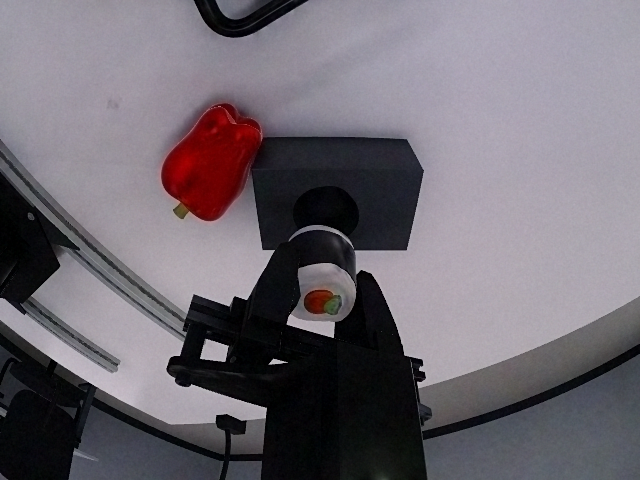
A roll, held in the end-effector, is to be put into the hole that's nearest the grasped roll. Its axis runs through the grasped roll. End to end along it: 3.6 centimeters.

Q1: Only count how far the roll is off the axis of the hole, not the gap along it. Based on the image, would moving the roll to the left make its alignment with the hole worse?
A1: Yes
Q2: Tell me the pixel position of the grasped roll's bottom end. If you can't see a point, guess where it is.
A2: [320, 250]
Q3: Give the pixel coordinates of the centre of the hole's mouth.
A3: [327, 215]
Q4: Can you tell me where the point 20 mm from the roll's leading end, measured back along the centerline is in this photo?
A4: [320, 280]
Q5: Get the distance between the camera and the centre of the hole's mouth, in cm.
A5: 18.2 cm
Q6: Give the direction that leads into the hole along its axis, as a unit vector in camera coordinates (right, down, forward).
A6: [0.00, -0.66, 0.76]
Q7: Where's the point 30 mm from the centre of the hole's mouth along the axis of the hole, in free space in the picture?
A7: [328, 252]
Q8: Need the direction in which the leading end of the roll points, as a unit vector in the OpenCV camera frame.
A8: [0.01, -0.65, 0.76]
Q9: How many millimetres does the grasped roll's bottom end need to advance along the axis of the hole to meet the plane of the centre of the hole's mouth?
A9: 27 mm
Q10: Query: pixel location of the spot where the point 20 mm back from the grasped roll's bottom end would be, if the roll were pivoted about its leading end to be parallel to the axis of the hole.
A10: [320, 280]
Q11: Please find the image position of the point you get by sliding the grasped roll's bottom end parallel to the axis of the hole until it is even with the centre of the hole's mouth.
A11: [320, 217]
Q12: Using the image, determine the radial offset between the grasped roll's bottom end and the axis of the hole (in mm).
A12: 4
